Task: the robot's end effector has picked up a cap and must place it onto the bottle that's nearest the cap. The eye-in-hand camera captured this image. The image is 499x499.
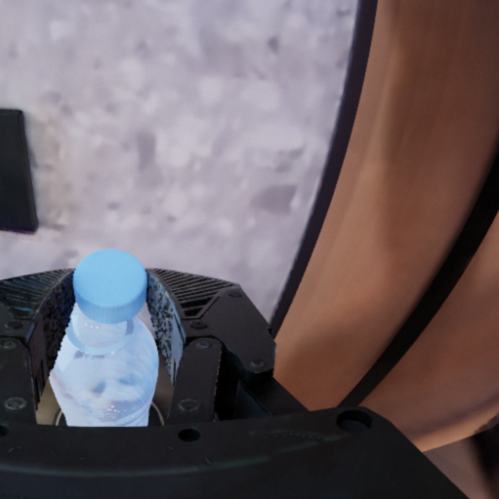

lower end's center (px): (110, 294)
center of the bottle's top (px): (98, 313)
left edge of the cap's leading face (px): (75, 295)
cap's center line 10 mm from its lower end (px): (110, 281)
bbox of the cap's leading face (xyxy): [75, 266, 146, 324]
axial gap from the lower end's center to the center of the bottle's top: 15 mm
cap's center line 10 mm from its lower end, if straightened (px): (110, 279)
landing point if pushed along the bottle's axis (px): (111, 313)
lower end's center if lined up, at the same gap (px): (97, 294)
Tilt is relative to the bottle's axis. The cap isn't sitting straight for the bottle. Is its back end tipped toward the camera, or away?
Toward
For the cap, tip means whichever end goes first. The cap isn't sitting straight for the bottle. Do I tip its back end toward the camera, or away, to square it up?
Away
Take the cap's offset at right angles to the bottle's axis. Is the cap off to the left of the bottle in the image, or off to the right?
It's off to the right.
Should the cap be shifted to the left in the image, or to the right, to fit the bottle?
It should be shifted to the left.
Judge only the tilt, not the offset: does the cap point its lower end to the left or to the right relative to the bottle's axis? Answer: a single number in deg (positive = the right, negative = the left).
1
